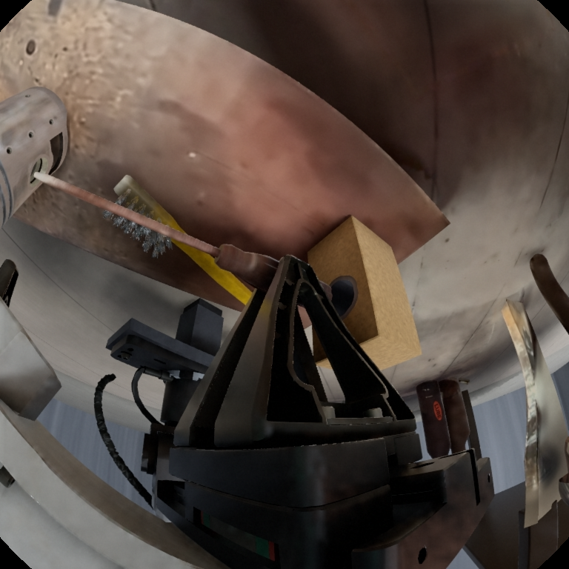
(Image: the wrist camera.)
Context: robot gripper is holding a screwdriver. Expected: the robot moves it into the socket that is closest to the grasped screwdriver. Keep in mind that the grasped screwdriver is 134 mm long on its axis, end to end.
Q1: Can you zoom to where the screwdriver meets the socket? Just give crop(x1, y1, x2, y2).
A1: crop(230, 220, 400, 390)
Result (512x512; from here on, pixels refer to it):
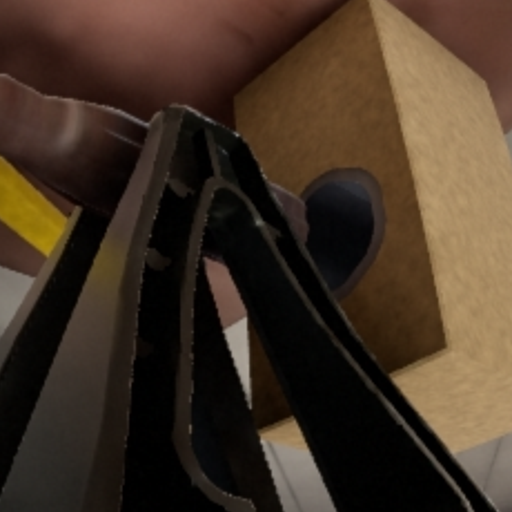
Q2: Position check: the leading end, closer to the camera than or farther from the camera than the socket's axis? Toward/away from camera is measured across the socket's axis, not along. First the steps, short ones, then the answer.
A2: Leading end at (285, 240), socket at (326, 237)
Gap along the axis ≈ 4.4 mm
Pushed straight in, it lands at (305, 249)
Its miss has a component of 13.6 px farther from the camera
Scale that way ≈ 4.02 px/mm
Offset = 13.6 / 4.02 = 3.4 mm
Final answer: Farther
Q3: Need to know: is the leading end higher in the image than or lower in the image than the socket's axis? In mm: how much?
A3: Lower, 3.3 mm
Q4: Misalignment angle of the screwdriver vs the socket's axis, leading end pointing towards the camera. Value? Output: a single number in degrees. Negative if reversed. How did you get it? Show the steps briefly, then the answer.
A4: If it were straight, the screwdriver would be seen about 52° from end-on
It's seen about 51° from end-on
Its tail end leans 52 - 51 = 1° closer to the camera, so its leading end points farther from the camera
Final answer: -1
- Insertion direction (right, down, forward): [0.80, 0.37, 0.48]
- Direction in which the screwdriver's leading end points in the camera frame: [0.80, 0.34, 0.50]
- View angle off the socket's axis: 49°
